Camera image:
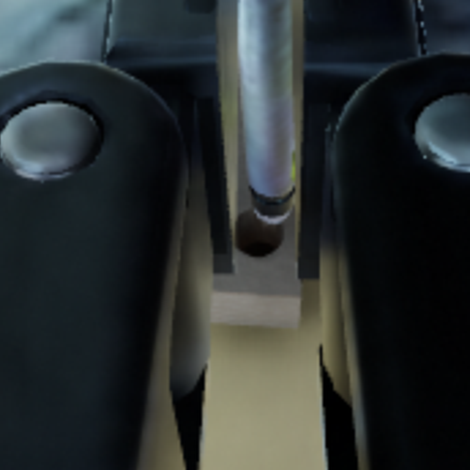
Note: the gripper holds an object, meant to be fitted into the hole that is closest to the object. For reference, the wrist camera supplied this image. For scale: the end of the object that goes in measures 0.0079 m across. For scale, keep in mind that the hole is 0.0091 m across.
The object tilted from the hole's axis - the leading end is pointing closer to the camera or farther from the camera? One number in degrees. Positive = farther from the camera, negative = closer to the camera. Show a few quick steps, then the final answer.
Leading end at (272, 206)
50 mm back along its center line: (270, 85)
If it were straight, that would be at (271, 79)
The difference has a component of 5.3 px closer to the camera
At about 7.05 px/mm, that's 5.3 / 7.05 = 0.8 mm
Its rear end leans asin(0.8 / 50) = 1° that way, so its leading end points farther from the camera
Answer: 1

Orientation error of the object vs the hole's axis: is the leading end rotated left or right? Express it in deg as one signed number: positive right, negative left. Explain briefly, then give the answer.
Leading end at (272, 206)
50 mm back along its center line: (270, 85)
If it were straight, that would be at (271, 79)
The difference has a component of 1.9 px left
At about 7.85 px/mm, that's 1.9 / 7.85 = 0.2 mm
Its rear end leans asin(0.2 / 50) = 0° that way
Answer: 0

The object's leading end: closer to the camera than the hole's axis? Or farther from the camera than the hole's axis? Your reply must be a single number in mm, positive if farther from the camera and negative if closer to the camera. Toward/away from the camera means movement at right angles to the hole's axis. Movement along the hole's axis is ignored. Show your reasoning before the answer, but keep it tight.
Leading end at (272, 206), hole at (257, 232)
Gap along the axis ≈ 3.0 mm
Pushed straight in, it lands at (273, 212)
Its miss has a component of 19.9 px farther from the camera
Scale that way ≈ 5.44 px/mm
Offset = 19.9 / 5.44 = 3.7 mm
Answer: 3.7

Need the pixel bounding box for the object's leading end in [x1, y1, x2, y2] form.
[254, 189, 291, 224]

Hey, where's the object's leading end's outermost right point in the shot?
(291, 206)

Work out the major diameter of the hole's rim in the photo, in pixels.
53 px

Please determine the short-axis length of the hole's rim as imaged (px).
49 px

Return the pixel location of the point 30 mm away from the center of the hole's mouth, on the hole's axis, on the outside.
(253, 171)

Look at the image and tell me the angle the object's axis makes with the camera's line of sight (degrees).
18°

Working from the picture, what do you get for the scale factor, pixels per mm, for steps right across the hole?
5.8

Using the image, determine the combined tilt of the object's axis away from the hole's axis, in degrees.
1°
